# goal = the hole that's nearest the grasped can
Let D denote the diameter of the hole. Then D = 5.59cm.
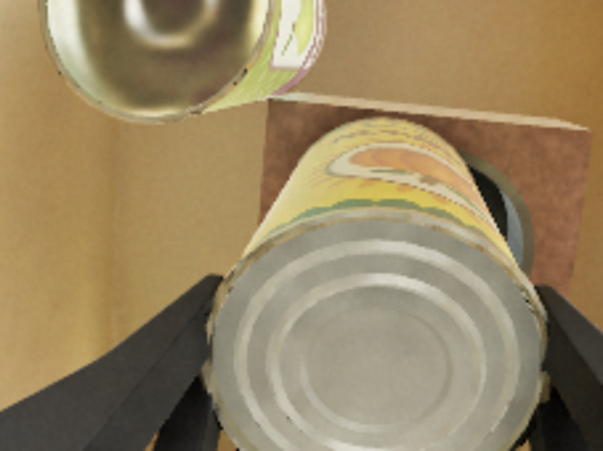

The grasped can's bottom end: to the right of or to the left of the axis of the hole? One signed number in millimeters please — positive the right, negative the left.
-13.7

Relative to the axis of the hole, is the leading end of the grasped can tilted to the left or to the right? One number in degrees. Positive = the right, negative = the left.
-1

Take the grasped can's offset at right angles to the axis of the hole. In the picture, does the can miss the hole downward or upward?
It misses upward in the picture.

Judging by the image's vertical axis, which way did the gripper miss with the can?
Up

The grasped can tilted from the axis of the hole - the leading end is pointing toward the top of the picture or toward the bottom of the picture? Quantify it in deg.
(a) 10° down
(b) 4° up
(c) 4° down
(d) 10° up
b

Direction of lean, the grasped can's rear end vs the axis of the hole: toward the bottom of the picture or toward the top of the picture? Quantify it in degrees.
4° down
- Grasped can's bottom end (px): (381, 213)
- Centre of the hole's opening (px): (429, 251)
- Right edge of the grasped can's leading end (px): (479, 212)
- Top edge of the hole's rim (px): (430, 157)
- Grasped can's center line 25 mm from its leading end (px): (380, 243)
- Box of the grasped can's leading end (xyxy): [285, 117, 478, 301]
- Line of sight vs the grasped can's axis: 17°
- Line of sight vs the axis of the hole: 16°
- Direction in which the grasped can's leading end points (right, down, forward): [-0.01, -0.10, 1.00]
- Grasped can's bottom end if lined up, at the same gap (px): (430, 259)
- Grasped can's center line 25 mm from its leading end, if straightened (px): (378, 236)
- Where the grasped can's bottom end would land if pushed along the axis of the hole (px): (382, 207)
